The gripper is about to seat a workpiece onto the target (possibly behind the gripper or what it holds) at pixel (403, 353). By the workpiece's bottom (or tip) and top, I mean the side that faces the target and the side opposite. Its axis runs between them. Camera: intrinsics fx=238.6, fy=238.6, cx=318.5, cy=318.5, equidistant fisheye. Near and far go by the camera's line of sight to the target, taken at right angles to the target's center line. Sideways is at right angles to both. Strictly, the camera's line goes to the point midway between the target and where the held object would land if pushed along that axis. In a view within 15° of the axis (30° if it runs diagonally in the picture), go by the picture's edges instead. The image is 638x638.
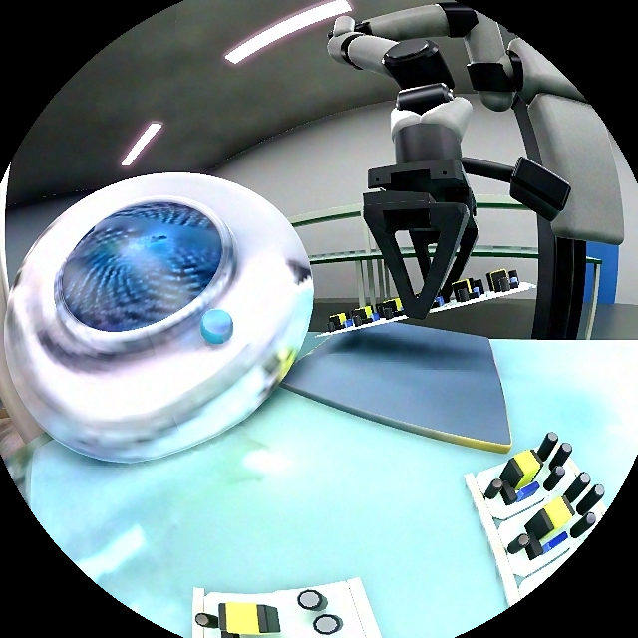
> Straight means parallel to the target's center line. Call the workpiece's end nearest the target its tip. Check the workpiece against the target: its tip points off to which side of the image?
Right
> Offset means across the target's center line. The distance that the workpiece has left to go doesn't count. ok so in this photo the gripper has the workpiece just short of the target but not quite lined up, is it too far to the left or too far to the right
too far to the right
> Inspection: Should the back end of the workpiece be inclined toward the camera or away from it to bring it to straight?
The back end should be inclined 14° toward the camera.
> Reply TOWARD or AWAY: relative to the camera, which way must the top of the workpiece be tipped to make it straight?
TOWARD
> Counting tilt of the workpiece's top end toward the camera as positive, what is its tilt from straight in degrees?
-14°
